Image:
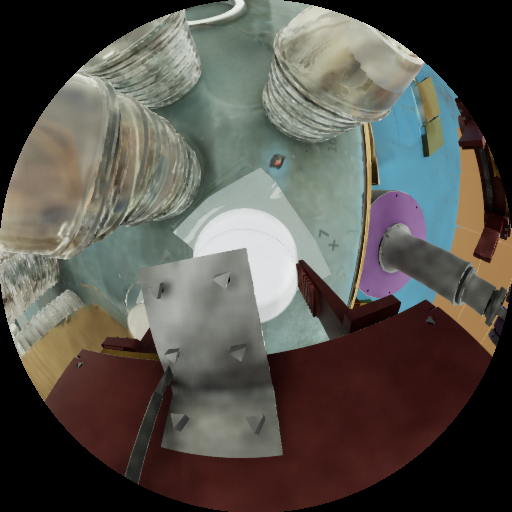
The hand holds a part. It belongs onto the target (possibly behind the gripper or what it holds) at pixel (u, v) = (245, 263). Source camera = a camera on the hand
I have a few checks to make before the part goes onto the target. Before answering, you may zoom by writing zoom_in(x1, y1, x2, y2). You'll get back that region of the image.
zoom_in(170, 160, 390, 380)
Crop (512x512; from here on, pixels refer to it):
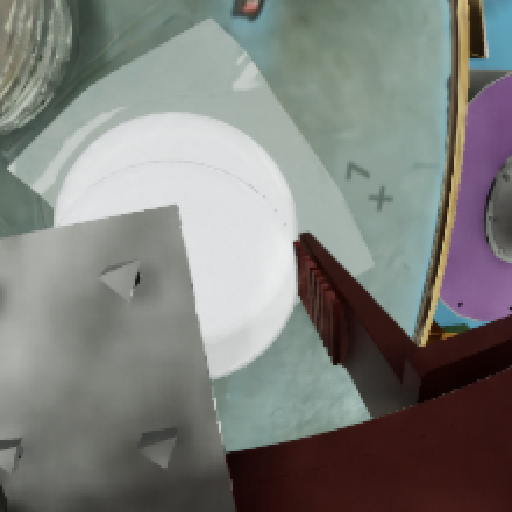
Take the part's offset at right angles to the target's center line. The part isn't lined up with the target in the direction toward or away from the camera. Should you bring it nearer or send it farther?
Nearer
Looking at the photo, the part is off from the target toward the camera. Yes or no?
No
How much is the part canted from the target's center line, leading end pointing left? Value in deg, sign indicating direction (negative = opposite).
1
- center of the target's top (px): [175, 241]
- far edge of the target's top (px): [170, 346]
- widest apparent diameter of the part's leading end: 248 px
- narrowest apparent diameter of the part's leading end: 220 px
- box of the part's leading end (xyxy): [49, 159, 296, 381]
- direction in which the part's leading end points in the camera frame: [-0.05, -0.35, 0.93]
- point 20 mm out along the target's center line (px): [173, 267]
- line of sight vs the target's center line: 22°
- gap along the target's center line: 7 mm
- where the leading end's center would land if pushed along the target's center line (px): [173, 277]
